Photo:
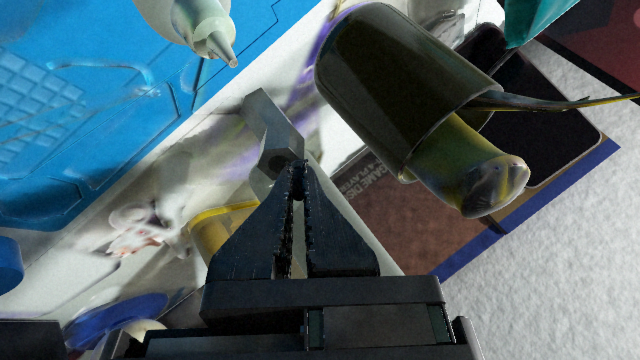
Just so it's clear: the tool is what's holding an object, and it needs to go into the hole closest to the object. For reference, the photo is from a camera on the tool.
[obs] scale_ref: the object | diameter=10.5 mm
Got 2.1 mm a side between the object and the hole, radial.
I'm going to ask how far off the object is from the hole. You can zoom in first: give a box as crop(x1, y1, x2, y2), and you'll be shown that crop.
crop(240, 110, 360, 230)
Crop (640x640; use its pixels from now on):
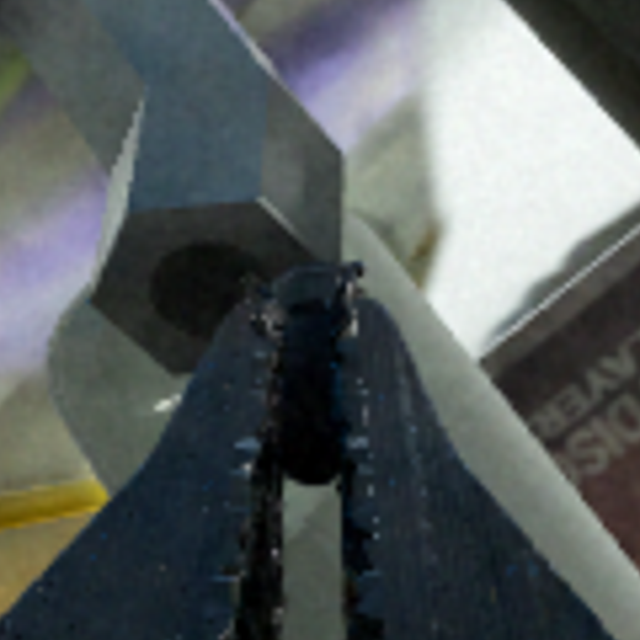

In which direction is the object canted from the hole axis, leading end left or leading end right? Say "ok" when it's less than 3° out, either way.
ok

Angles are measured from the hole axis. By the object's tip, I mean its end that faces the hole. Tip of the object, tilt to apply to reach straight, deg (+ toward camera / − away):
10°

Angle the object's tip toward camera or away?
toward

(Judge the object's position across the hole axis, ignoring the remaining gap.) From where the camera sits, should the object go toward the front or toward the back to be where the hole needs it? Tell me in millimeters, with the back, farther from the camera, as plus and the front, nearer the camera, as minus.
+8 mm

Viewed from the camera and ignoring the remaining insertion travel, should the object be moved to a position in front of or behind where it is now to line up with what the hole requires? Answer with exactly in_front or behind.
behind

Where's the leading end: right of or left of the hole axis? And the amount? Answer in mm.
right, 11 mm

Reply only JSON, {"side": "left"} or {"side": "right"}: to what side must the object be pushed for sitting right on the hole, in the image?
{"side": "left"}

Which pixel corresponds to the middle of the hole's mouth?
x=214, y=292

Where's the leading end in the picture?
x=317, y=303

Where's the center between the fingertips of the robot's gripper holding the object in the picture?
x=311, y=331

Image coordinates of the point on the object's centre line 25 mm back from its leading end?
x=311, y=440

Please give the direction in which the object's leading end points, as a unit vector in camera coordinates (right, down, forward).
[-0.03, -0.55, 0.84]

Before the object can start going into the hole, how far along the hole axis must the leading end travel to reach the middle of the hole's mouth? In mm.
10 mm

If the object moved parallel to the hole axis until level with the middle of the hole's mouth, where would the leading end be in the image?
x=319, y=243

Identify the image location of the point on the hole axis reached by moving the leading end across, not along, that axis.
x=207, y=353
